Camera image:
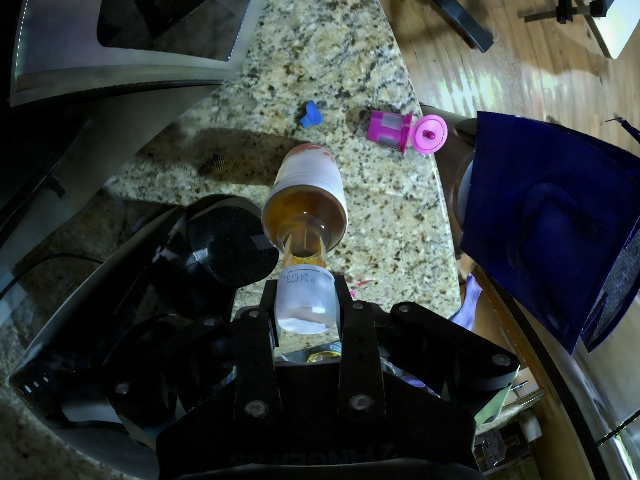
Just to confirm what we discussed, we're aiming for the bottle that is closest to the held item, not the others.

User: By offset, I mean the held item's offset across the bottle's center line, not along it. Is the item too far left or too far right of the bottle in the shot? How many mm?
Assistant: Right, 1.5 mm
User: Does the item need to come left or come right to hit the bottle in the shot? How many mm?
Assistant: Left, 1.5 mm
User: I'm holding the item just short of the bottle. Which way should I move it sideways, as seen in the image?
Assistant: Left.
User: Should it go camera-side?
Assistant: No.
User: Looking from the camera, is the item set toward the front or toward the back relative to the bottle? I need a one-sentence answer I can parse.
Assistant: It is set toward the front.
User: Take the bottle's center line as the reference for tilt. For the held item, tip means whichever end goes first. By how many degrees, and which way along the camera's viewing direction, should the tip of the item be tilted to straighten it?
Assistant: 15° away from the camera
